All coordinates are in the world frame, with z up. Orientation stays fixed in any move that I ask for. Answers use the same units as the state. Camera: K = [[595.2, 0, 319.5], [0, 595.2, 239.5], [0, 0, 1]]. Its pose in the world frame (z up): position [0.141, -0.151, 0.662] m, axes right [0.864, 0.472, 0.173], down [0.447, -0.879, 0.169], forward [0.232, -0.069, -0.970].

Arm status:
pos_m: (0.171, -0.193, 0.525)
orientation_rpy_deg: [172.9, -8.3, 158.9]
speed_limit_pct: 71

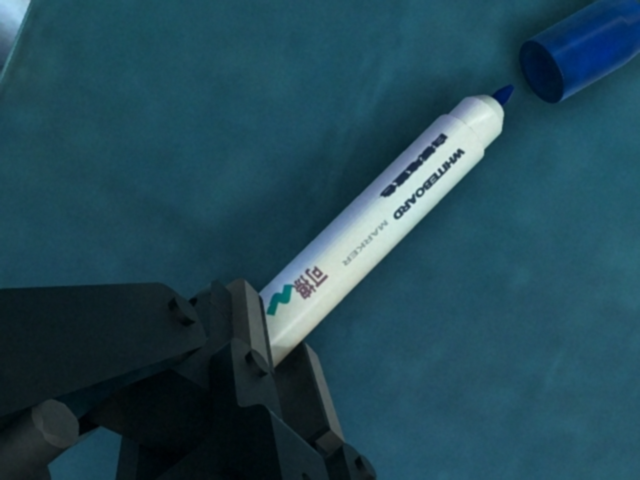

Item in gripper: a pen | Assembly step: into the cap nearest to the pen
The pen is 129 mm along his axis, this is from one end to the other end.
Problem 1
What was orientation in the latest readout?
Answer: [172.9, -8.3, 158.9]
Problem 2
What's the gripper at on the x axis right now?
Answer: 0.171
